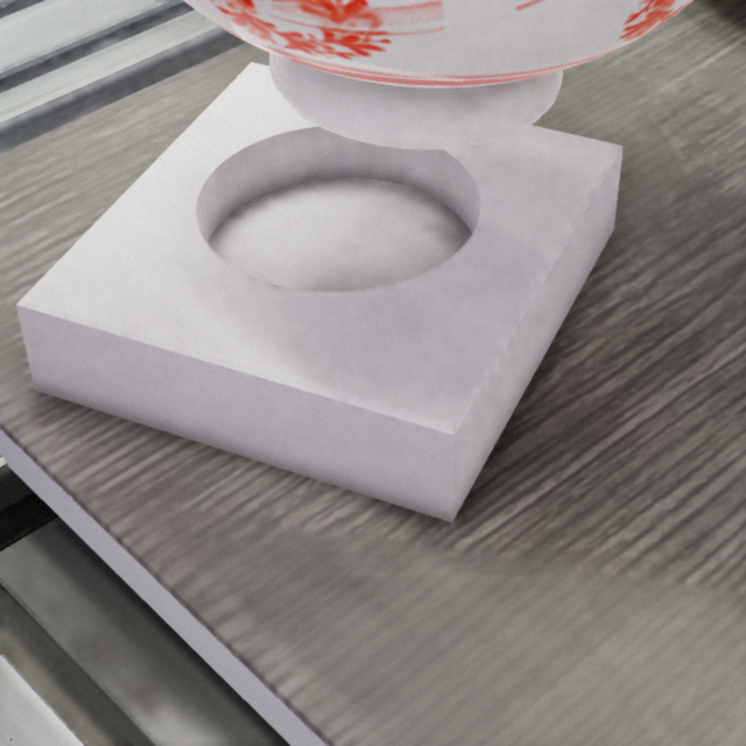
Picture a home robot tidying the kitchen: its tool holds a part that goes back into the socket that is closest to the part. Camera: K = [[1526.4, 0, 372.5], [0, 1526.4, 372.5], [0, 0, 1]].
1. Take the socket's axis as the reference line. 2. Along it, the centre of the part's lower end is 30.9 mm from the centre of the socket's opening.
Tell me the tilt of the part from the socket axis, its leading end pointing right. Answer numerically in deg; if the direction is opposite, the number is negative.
-3
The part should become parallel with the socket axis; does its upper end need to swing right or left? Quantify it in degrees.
Left, 3 deg
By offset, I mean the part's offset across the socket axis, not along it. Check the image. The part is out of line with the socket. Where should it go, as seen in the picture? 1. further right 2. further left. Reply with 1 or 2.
2
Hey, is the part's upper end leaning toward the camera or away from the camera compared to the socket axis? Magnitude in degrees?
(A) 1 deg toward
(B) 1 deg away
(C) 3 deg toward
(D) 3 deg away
D
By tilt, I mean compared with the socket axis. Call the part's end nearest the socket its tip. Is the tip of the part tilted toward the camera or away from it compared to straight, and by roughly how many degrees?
Toward the camera, 3°
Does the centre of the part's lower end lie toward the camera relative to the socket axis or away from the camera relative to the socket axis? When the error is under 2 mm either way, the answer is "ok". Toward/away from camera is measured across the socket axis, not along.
Toward
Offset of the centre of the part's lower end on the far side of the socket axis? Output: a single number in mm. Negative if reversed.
-8.1
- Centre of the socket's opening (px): x=338, y=202
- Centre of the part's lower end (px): x=414, y=80
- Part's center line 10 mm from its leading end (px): x=418, y=26
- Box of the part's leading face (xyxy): [271, 15, 558, 154]
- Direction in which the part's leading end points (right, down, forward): [-0.04, 0.78, 0.63]
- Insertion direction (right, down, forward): [0.02, 0.74, 0.67]
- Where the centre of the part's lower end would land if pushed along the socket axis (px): x=414, y=227
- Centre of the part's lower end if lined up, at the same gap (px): x=332, y=57
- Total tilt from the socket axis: 4 deg
